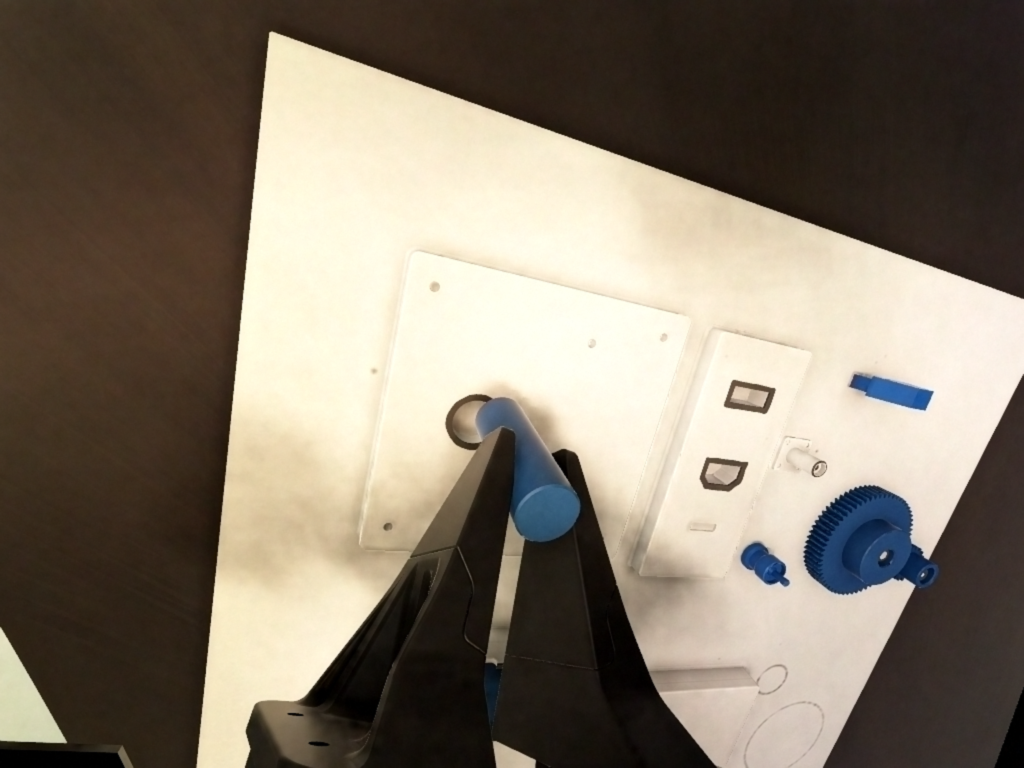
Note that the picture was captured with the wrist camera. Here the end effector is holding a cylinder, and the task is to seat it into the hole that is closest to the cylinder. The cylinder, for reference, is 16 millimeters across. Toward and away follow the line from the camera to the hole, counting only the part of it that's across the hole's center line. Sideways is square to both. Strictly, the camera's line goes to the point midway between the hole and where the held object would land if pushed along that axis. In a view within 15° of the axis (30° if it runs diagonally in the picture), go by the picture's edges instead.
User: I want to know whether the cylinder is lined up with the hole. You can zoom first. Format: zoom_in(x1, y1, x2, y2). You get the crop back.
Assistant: zoom_in(420, 290, 640, 510)
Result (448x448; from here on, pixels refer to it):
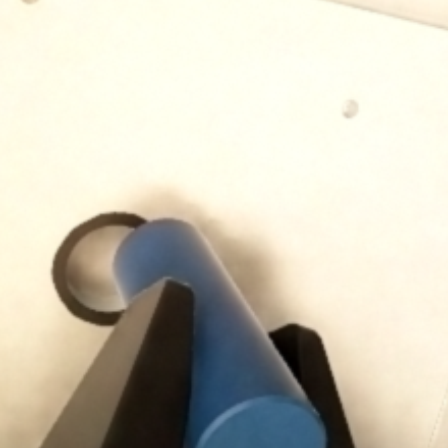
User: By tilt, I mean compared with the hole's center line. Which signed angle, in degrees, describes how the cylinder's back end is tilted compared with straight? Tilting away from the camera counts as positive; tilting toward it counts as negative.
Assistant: +5°
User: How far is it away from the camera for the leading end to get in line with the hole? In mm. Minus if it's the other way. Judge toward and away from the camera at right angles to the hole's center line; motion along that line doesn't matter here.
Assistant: 6
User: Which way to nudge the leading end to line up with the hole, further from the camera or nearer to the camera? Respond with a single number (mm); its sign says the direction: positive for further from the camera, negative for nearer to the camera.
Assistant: 6
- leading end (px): (161, 263)
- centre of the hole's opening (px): (113, 270)
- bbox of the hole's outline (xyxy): [66, 225, 159, 314]
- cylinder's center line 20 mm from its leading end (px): (194, 327)
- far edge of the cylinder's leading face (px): (182, 300)
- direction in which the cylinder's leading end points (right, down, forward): [-0.25, -0.38, 0.89]
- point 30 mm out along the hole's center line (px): (149, 342)
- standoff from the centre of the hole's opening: 20 mm
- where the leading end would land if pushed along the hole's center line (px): (135, 223)
